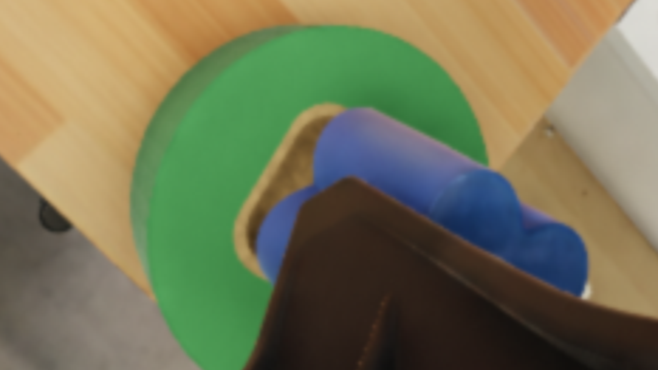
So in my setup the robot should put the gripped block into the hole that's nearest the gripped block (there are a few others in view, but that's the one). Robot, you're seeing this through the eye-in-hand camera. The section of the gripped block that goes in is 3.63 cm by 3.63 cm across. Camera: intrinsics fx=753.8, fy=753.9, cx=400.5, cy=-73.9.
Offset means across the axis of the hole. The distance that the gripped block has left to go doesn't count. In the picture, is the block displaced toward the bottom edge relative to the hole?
No

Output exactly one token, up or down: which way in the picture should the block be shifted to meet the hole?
down

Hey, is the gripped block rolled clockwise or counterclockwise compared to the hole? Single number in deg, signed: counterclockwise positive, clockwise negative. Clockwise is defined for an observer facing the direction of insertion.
-2

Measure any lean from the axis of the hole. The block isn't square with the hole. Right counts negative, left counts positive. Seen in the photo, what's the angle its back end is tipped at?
-4°

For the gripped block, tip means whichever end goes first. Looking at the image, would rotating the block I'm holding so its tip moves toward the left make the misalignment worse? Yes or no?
Yes

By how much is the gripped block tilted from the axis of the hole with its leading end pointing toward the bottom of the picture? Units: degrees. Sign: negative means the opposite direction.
-8

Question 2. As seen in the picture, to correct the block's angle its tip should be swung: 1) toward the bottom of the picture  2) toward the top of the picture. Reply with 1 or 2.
1
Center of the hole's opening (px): (337, 208)
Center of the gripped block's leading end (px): (363, 216)
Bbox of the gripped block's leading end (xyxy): [235, 88, 470, 340]
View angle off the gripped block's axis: 35 deg
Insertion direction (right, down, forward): [-0.43, 0.11, 0.89]
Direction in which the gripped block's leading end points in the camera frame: [-0.50, -0.03, 0.87]
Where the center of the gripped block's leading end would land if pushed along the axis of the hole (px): (303, 180)
